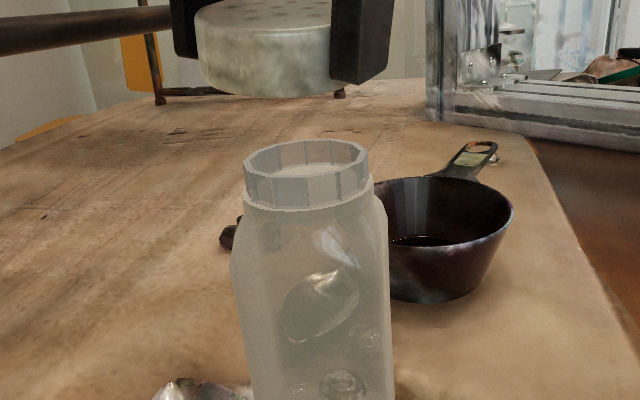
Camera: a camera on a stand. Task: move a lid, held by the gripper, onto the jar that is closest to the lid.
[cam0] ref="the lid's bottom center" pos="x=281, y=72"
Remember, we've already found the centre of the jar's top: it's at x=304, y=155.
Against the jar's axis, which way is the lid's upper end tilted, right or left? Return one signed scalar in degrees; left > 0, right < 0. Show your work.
Bottom at x=281, y=72
10 mm back along its center line: x=279, y=32
If it were straight, that would be at x=276, y=32
The difference has a component of 3.2 px right
At about 3.99 px/mm, that's 3.2 / 3.99 = 0.8 mm
Its upper end leans asin(0.8 / 10) = 5° that way, so its bottom points left
Final answer: -5

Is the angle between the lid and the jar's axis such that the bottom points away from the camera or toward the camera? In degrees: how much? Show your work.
If it were straight, the lid would be seen about 82° from end-on
It's seen about 72° from end-on
Its upper end leans 82 - 72 = 10° toward the camera, so its bottom points away from the camera
Final answer: 10° away

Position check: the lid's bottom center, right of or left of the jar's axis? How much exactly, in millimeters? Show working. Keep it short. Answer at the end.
Bottom at x=281, y=72, jar at x=304, y=155
Gap along the axis ≈ 24.0 mm
Pushed straight on, it lands at x=291, y=159
Its miss has a component of 14.0 px left
Scale that way ≈ 3.57 px/mm
Offset = 14.0 / 3.57 = 3.9 mm
Final answer: 3.9 mm left

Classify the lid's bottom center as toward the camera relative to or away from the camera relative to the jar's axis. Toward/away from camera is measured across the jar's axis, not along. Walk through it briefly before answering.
Bottom at x=281, y=72, jar at x=304, y=155
Gap along the axis ≈ 24.0 mm
Pushed straight on, it lands at x=291, y=159
Its miss has a component of 2.7 px toward the camera
Scale that way ≈ 1.09 px/mm
Offset = 2.7 / 1.09 = 2.5 mm
Final answer: Toward

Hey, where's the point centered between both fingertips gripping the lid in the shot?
x=280, y=67

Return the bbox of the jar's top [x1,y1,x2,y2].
[243, 138, 367, 177]

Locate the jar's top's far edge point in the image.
x=302, y=138

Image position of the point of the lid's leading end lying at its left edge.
x=201, y=73

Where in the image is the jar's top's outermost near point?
x=307, y=177

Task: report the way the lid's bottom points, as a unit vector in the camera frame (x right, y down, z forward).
[-0.01, 0.85, 0.53]
